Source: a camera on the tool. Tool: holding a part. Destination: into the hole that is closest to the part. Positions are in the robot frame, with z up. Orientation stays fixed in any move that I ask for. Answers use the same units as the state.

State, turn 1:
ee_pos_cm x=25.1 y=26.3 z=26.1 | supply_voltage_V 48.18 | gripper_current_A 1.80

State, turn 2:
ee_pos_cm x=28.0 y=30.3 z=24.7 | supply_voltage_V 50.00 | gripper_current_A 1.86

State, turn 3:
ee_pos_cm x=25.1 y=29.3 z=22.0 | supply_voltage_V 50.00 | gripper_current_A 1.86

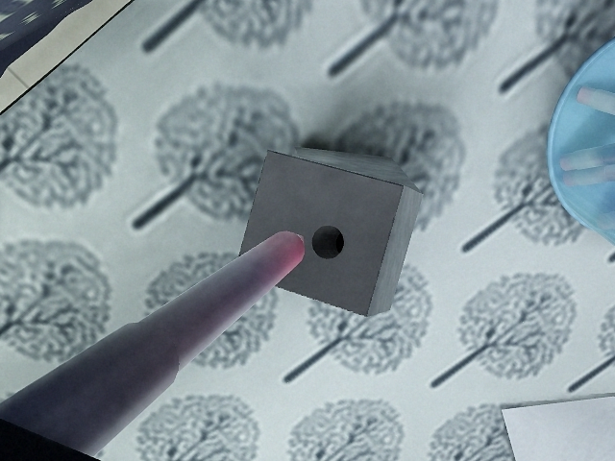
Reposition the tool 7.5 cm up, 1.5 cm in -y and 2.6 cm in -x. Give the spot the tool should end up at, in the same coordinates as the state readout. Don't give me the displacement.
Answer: x=22.5 y=27.8 z=29.5
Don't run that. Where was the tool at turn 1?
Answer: x=25.1 y=26.3 z=26.1
